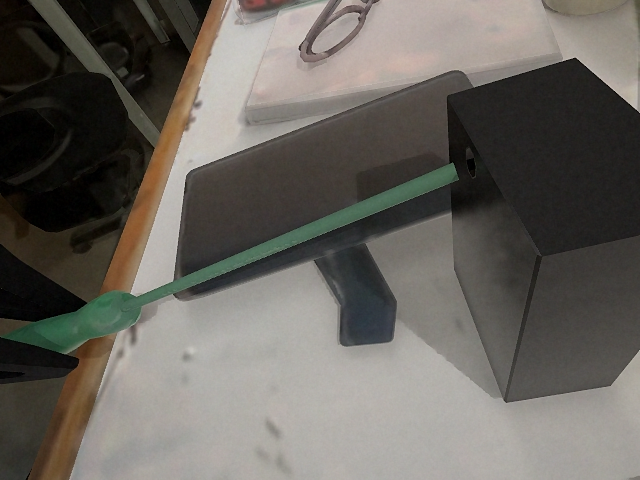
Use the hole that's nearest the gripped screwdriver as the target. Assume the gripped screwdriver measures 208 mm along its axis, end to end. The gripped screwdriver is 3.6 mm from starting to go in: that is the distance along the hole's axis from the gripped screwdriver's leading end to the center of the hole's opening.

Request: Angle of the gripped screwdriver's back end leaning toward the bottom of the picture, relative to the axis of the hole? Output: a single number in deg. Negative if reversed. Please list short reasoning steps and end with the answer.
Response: Leading end at (456, 171)
50 mm back along its center line: (294, 236)
If it were straight, that would be at (279, 217)
The difference has a component of 23.2 px toward the bottom of the picture
At about 3.37 px/mm, that's 23.2 / 3.37 = 6.9 mm
Its back end leans asin(6.9 / 50) = 8° that way, so its leading end points toward the top of the picture
Final answer: 8
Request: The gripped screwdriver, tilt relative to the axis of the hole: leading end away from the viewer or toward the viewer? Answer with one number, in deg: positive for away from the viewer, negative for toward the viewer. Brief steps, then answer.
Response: If it were straight, the gripped screwdriver would be seen about 78° from end-on
It's seen about 87° from end-on
Its back end leans 87 - 78 = 9° away from the viewer, so its leading end points toward the viewer
Final answer: -9
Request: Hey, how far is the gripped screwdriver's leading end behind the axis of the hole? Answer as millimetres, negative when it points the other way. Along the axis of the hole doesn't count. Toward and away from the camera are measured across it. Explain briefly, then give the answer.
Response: Leading end at (456, 171), hole at (470, 163)
Gap along the axis ≈ 3.6 mm
Pushed straight in, it lands at (470, 167)
Its miss has a component of 1.3 px away from the viewer
Scale that way ≈ 0.97 px/mm
Offset = 1.3 / 0.97 = 1.3 mm
Final answer: 1.3
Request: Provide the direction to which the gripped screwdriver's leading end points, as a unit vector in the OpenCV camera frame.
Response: [0.88, -0.35, -0.33]
